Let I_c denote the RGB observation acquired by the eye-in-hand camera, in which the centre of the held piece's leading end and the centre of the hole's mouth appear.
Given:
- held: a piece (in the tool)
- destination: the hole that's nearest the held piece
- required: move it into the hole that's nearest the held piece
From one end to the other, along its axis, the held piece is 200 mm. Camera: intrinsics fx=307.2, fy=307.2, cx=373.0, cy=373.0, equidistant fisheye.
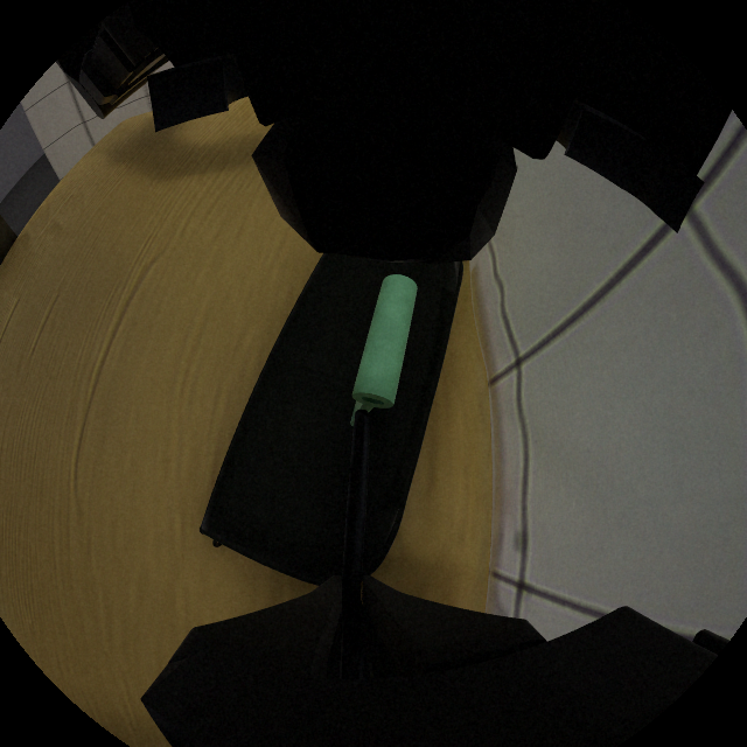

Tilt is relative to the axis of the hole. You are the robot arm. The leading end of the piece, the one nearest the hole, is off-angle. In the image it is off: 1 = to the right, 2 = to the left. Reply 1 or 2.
2
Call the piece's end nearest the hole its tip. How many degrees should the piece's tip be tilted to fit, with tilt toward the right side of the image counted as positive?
9°
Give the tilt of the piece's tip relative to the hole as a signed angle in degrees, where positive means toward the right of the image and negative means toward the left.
-9°
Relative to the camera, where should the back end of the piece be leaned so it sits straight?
Toward the camera
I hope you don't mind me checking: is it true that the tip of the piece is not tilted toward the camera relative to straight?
No
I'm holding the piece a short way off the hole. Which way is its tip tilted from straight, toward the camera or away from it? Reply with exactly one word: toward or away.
toward
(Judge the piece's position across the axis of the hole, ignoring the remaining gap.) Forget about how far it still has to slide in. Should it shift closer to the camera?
Yes
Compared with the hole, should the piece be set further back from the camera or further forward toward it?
Further forward
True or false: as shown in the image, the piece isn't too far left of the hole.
False
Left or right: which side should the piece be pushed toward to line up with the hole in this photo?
right
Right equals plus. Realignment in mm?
2.5 mm
